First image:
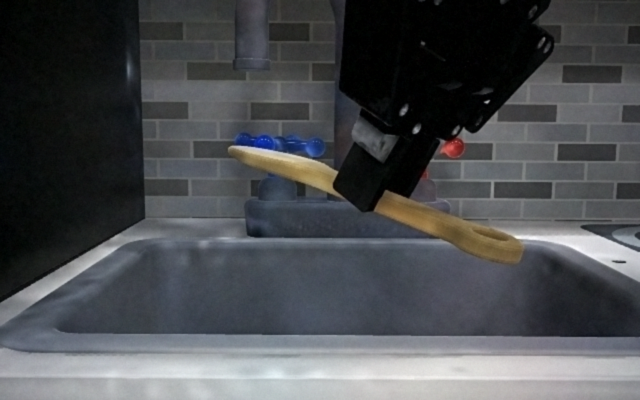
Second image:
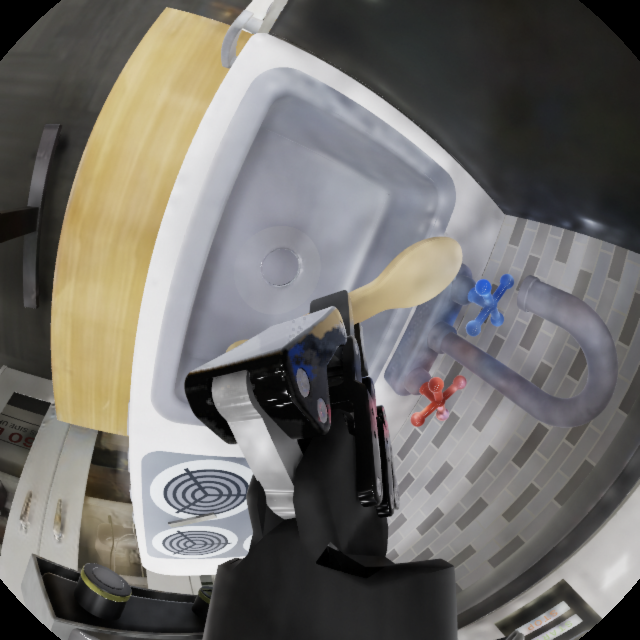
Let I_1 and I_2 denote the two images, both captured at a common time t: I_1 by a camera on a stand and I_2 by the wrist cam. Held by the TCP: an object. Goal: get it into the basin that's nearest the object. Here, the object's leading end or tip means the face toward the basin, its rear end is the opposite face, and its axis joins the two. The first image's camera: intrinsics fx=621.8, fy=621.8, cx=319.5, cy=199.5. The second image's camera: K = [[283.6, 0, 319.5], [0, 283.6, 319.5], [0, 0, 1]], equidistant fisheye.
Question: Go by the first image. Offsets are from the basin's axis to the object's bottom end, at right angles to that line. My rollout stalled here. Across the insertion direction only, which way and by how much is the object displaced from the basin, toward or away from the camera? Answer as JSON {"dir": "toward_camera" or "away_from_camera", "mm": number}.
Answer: {"dir": "away_from_camera", "mm": 1.9}

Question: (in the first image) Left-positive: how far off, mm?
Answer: 1.5 mm

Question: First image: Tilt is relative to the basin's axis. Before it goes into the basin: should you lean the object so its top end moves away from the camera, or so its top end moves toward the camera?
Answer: away

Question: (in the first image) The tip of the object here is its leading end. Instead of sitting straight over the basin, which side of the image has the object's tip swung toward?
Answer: Left
